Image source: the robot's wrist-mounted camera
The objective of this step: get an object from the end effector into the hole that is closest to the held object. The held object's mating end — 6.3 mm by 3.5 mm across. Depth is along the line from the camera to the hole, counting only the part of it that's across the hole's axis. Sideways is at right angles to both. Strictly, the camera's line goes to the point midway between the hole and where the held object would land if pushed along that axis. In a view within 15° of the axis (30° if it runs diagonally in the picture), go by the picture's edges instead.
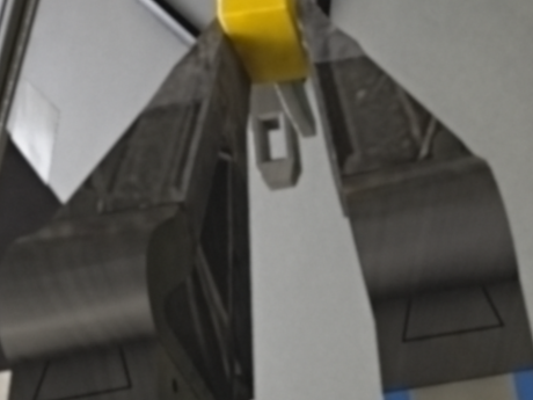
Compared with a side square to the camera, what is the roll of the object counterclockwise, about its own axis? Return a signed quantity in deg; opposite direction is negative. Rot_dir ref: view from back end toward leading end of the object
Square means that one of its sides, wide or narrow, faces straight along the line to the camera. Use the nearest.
-17
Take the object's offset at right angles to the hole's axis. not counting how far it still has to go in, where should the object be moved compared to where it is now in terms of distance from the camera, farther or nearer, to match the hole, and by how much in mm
farther, 4.6 mm
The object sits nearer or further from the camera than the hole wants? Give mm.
Nearer, 4.6 mm.
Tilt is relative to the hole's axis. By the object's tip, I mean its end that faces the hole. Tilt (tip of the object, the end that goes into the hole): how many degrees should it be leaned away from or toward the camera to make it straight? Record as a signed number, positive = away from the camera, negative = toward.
8°
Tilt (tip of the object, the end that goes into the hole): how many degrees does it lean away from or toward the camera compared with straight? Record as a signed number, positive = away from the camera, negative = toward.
-8°
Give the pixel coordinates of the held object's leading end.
(309, 130)
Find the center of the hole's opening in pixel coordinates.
(271, 137)
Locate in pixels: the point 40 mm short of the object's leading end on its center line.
(263, 20)
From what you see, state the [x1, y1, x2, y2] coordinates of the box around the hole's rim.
[259, 114, 284, 160]
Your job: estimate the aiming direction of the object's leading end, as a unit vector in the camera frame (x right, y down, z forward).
[0.12, 0.49, 0.86]
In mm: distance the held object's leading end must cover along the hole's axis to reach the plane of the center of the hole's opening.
3.2 mm
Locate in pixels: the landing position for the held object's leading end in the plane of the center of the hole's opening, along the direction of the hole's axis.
(312, 135)
